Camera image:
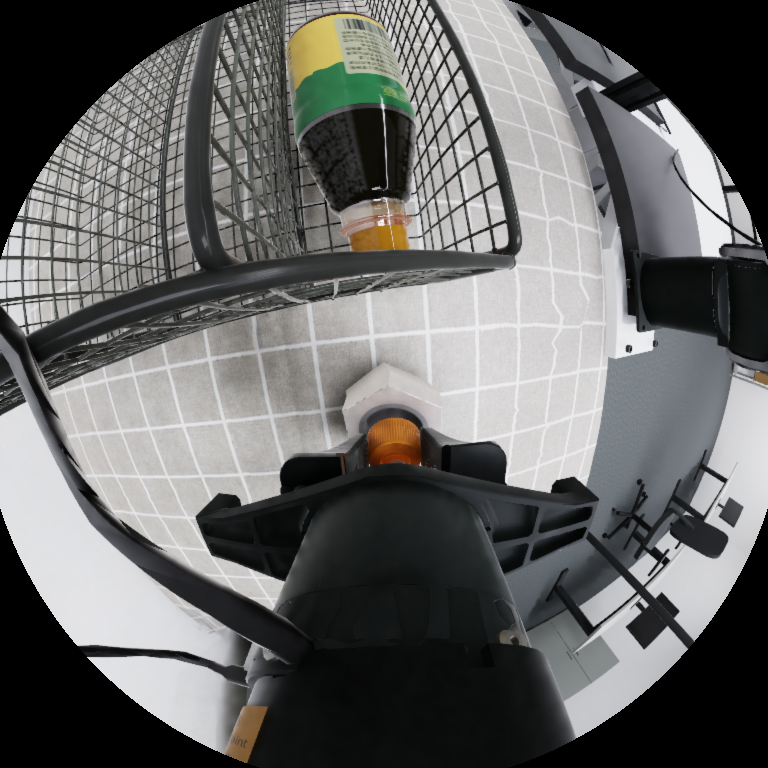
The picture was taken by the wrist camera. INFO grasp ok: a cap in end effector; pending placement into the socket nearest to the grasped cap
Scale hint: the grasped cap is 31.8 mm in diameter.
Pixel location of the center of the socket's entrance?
(393, 431)

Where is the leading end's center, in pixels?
(393, 437)

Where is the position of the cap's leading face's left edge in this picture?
(367, 437)

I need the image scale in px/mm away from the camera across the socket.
1.2

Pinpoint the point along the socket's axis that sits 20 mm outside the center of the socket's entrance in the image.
(391, 455)

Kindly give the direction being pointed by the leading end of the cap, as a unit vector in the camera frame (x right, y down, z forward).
[-0.02, -0.53, 0.85]

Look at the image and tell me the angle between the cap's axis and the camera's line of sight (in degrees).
43.0°

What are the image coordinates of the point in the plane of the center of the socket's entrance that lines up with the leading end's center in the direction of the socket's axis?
(394, 429)

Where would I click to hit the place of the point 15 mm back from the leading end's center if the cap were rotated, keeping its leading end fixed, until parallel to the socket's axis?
(392, 455)

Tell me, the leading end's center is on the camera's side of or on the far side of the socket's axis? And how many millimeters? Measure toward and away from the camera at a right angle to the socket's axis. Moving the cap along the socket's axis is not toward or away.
Camera's side, 1.8 mm

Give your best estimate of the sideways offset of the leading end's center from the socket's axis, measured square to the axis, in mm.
1.8 mm
